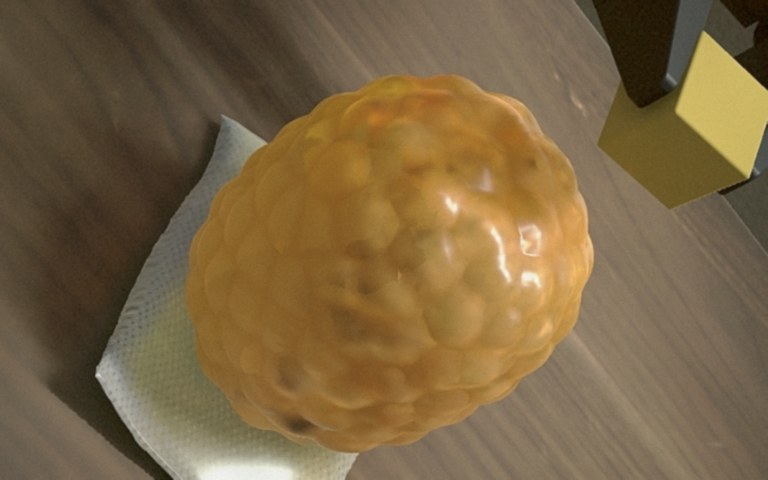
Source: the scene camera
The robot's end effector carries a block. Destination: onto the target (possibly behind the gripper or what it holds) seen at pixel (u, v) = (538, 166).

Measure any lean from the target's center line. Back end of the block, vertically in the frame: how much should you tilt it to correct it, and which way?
3°, up

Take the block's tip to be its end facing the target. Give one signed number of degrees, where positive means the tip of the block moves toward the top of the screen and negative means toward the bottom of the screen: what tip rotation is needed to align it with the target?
-3

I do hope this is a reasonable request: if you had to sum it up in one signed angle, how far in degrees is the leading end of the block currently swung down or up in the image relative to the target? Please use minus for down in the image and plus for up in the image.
+3°

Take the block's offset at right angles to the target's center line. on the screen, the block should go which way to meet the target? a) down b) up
b

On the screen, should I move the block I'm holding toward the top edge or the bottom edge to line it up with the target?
top

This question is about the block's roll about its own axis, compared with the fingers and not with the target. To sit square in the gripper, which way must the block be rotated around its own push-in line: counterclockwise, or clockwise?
It must be rotated clockwise, by 6 degrees.

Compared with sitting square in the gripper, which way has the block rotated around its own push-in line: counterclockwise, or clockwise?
It has rotated counterclockwise, by 6 degrees.

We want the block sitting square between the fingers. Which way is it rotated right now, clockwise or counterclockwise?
Right now it's rotated counterclockwise, by 6°.

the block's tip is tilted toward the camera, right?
no

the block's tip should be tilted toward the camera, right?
yes

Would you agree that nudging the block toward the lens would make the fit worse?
No

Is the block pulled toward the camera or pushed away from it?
pushed
